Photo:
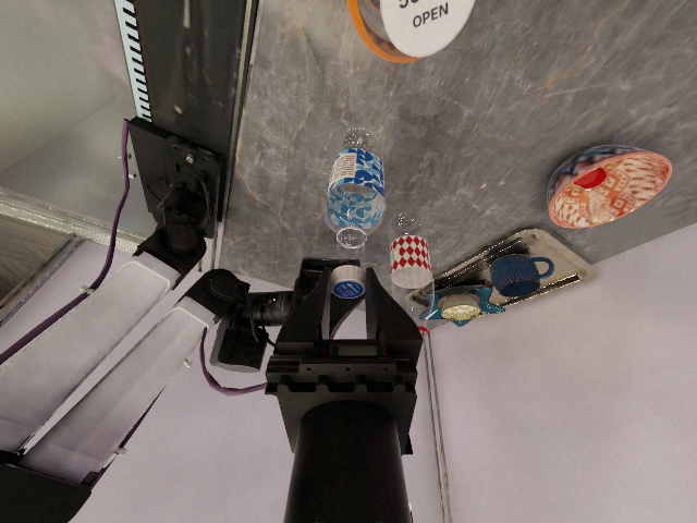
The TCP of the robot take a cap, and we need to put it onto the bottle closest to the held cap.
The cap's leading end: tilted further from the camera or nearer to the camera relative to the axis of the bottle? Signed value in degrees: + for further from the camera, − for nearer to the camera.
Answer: 4

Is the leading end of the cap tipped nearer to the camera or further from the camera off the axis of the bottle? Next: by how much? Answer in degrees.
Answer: Further, 4°

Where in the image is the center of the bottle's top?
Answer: (350, 250)

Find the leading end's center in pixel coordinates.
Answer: (348, 275)

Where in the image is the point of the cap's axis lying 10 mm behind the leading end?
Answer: (348, 285)

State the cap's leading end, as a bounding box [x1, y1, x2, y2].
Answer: [331, 264, 365, 285]

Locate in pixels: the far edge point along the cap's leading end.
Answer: (347, 285)

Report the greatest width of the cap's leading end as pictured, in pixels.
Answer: 35 px

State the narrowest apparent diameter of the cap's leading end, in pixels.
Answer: 21 px

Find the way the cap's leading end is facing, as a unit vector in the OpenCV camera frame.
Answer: [0.00, -0.76, 0.64]

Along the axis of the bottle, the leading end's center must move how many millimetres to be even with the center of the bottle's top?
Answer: 28.3 mm

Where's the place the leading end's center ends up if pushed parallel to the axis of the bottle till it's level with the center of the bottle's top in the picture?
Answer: (350, 250)
